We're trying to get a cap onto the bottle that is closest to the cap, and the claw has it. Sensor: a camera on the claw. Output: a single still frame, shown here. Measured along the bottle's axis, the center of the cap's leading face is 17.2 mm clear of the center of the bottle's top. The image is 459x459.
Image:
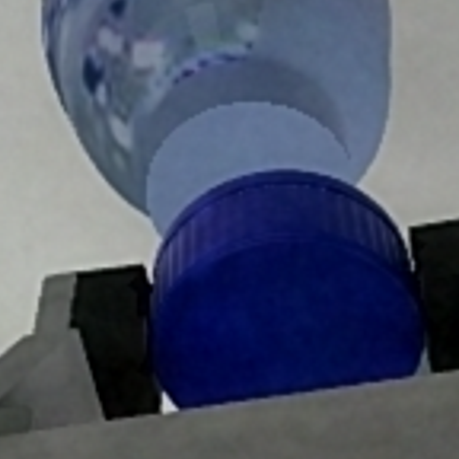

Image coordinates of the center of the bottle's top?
(253, 196)
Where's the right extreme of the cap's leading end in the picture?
(410, 261)
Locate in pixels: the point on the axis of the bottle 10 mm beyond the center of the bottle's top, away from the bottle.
(259, 226)
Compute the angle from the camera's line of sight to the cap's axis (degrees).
34
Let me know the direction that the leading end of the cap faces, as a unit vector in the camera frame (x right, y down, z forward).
[-0.11, -0.57, 0.81]
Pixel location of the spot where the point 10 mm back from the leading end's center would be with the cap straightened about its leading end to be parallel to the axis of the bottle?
(290, 319)
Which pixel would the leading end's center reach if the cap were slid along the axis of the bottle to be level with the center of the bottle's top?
(271, 227)
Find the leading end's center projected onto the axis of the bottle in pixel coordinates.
(264, 250)
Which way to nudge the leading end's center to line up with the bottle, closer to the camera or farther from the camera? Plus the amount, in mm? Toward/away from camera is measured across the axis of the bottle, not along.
7 mm closer
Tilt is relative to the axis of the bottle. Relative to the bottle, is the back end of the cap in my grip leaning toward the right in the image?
No
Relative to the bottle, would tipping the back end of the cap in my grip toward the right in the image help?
Yes
